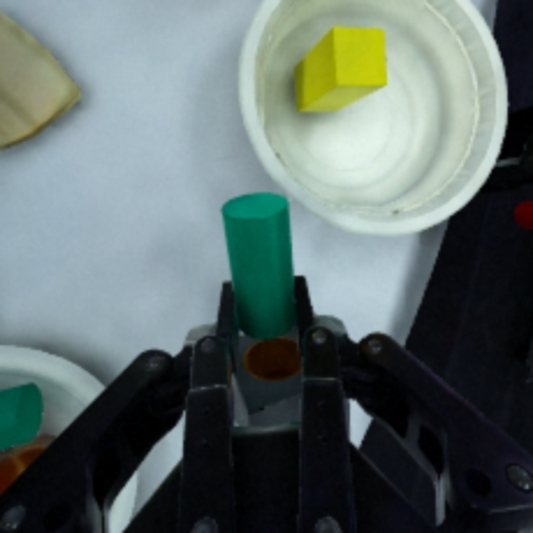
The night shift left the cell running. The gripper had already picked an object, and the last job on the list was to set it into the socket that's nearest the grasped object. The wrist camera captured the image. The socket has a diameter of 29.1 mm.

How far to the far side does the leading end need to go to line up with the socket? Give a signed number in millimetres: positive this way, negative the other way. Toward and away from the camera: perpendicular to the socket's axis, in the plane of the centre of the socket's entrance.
-2.5
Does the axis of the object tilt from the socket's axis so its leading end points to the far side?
Yes
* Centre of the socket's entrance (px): [275, 357]
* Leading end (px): [267, 318]
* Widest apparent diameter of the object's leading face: 59 px
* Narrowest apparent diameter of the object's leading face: 40 px
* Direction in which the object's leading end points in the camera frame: [0.08, 0.92, 0.37]
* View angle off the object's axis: 50°
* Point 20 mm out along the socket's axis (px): [272, 321]
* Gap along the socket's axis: 20.0 mm
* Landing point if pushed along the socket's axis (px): [270, 354]
